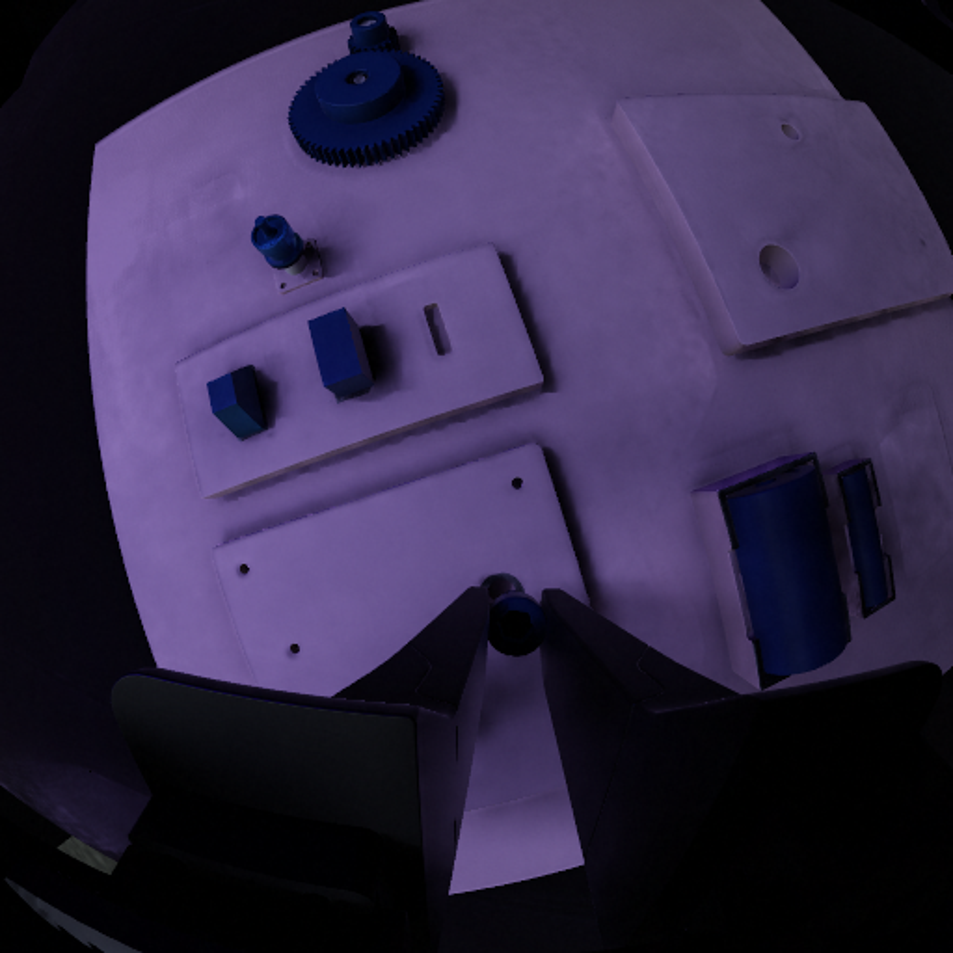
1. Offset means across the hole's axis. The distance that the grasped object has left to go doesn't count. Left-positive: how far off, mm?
-2 mm
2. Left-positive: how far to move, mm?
2 mm
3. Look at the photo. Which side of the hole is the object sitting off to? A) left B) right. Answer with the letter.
B
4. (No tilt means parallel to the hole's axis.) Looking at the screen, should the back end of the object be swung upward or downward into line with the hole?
downward
